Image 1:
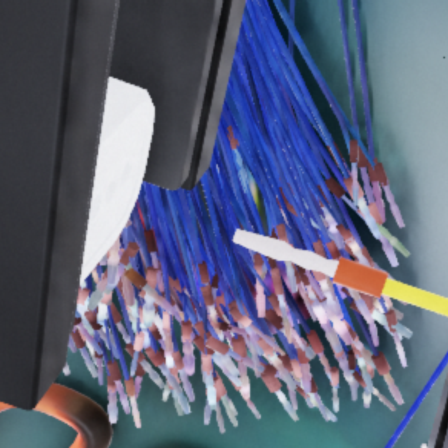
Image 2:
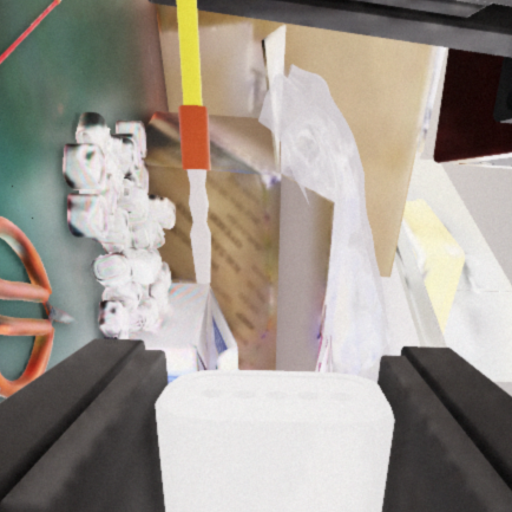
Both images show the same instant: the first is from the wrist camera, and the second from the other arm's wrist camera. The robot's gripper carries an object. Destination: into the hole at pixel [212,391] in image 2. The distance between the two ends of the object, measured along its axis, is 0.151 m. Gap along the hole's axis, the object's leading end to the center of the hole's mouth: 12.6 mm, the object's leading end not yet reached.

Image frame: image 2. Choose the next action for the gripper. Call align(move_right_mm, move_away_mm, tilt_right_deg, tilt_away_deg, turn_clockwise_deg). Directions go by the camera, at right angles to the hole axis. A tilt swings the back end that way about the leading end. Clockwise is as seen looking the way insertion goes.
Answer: align(0.5, -4.0, 1, 0, 0)
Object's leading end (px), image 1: (235, 235)
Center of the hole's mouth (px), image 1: (128, 172)
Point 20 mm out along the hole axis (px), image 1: (304, 234)
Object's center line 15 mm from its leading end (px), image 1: (361, 278)
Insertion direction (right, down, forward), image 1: [-0.94, -0.33, -0.09]
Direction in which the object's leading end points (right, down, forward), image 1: [-0.94, -0.32, -0.10]
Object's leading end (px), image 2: (203, 282)
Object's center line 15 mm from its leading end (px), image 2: (194, 137)
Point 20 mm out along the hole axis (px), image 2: (204, 216)
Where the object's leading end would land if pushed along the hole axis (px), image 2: (208, 381)
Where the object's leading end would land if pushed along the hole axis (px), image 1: (127, 197)
